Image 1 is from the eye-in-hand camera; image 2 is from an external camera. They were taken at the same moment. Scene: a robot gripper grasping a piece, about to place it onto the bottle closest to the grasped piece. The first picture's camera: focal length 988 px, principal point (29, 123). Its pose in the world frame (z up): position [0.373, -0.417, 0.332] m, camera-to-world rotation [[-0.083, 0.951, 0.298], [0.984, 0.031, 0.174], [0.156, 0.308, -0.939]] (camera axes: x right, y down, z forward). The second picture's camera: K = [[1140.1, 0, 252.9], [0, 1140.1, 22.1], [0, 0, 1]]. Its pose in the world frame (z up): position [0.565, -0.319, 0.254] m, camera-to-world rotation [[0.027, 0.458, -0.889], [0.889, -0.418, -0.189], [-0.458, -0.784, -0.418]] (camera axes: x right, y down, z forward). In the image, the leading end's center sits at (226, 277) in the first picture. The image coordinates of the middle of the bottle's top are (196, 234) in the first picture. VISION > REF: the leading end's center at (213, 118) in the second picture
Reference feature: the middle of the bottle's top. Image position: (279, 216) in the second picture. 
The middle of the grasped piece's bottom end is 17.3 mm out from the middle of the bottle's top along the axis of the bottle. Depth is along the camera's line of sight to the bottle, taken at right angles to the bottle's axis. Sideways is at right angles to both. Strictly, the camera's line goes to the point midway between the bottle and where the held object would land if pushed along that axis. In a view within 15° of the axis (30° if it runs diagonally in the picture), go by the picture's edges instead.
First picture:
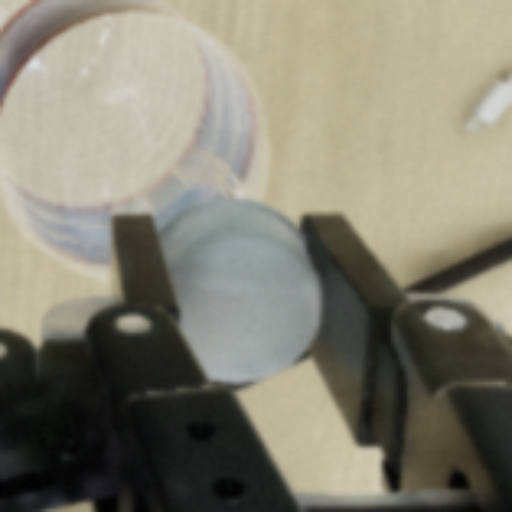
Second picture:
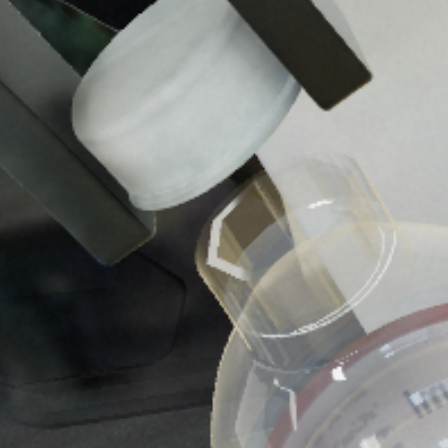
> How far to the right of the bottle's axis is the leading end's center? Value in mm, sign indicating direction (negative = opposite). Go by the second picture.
-0.4
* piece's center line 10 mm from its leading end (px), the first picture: (237, 305)
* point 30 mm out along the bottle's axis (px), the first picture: (256, 312)
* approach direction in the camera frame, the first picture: [-0.16, -0.31, 0.94]
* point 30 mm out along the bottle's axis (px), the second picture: (166, 36)
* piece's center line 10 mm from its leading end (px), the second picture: (162, 62)
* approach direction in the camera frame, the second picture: [0.46, 0.78, 0.42]
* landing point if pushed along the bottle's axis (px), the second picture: (276, 218)
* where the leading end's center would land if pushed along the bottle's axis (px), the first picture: (194, 234)

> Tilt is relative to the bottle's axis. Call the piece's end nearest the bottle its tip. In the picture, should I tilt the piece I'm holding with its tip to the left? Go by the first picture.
Yes

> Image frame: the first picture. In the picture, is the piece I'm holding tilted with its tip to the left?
No
